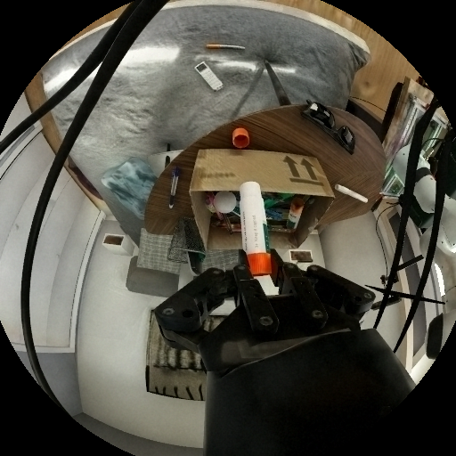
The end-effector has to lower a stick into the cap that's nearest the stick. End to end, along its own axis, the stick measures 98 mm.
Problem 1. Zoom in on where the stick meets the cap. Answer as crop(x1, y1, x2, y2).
crop(170, 80, 350, 260)
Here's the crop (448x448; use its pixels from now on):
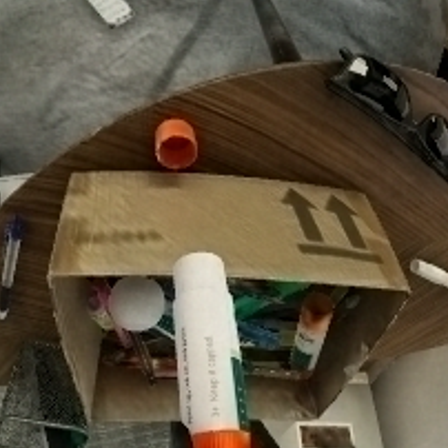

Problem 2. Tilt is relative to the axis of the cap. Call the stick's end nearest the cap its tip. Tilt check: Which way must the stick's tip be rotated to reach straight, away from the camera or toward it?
The tip must be rotated 9° away from the camera.

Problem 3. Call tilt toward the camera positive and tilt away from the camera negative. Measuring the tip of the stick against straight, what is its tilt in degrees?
+9°
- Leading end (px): (198, 267)
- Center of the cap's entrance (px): (176, 152)
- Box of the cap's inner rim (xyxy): [158, 136, 195, 167]
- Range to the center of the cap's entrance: 27.9 cm
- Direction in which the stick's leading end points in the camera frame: [-0.04, -0.92, 0.38]
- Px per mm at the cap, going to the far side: 1.3
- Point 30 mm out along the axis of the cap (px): (180, 177)

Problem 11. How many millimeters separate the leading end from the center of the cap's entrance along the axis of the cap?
Unclear from this far: roughly 96 to 125 mm. A closer look would help.
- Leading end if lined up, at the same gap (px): (190, 265)
